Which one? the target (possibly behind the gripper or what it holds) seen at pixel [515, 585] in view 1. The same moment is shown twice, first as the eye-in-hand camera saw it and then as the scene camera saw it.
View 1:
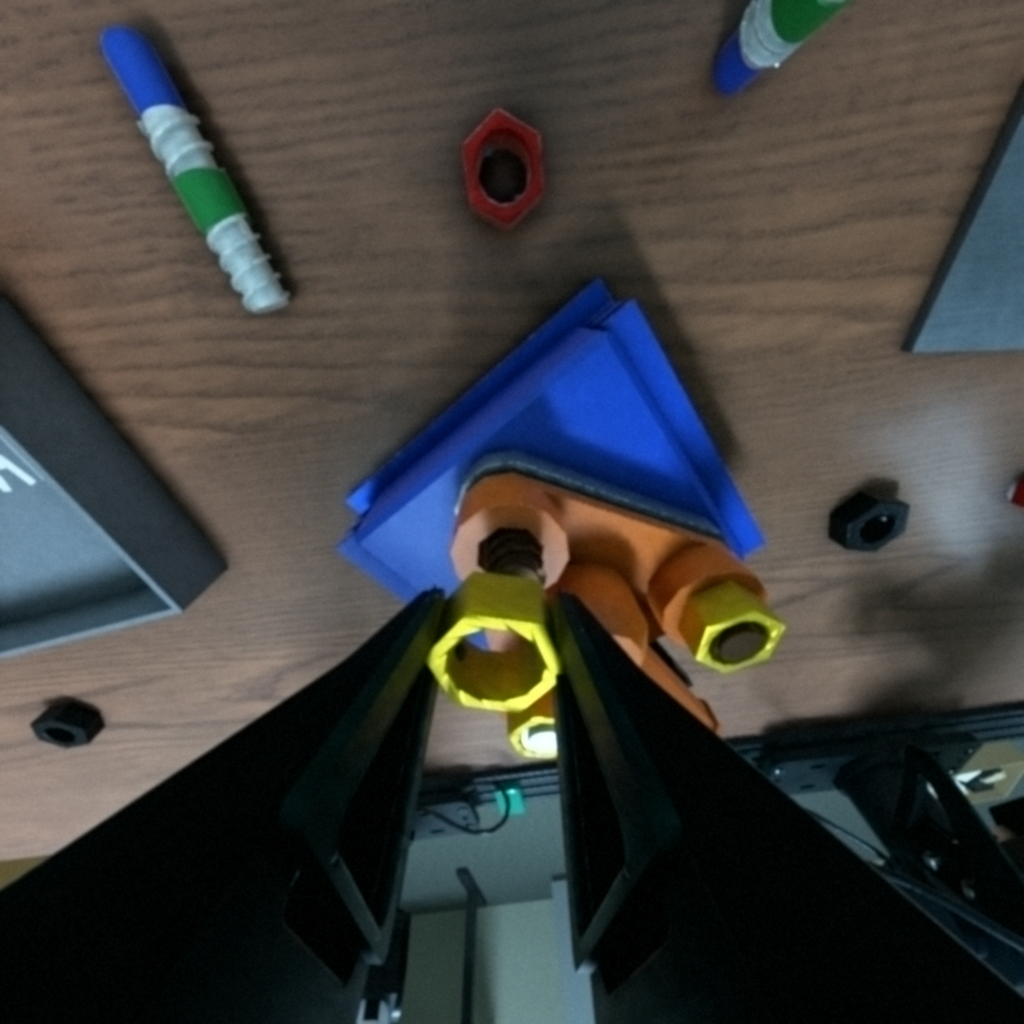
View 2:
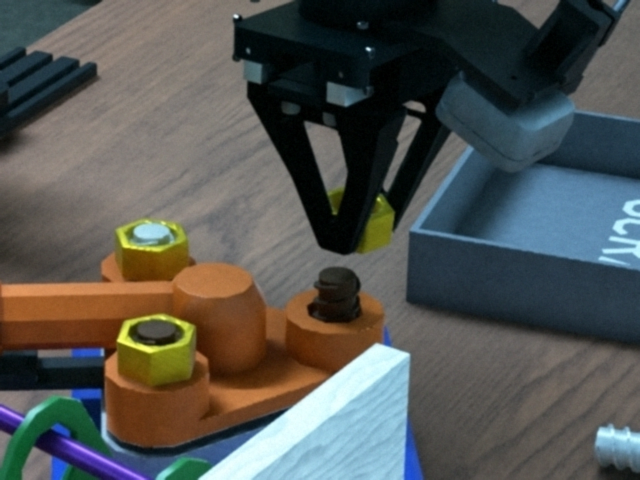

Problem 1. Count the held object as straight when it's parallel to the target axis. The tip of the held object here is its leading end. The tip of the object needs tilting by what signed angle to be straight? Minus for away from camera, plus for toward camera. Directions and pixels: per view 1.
+4°

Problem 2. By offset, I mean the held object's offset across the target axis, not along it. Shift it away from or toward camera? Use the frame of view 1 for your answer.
Away

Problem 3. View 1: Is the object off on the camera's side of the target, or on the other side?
the camera's side

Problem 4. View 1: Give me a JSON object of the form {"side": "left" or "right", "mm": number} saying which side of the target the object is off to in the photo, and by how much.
{"side": "left", "mm": 5.4}

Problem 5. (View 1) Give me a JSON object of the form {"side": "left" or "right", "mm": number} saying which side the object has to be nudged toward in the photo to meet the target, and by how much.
{"side": "right", "mm": 5.4}

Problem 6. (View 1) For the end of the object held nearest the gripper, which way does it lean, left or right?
left

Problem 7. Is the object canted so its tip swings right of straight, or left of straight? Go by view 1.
Right

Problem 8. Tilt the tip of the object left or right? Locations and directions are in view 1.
Left
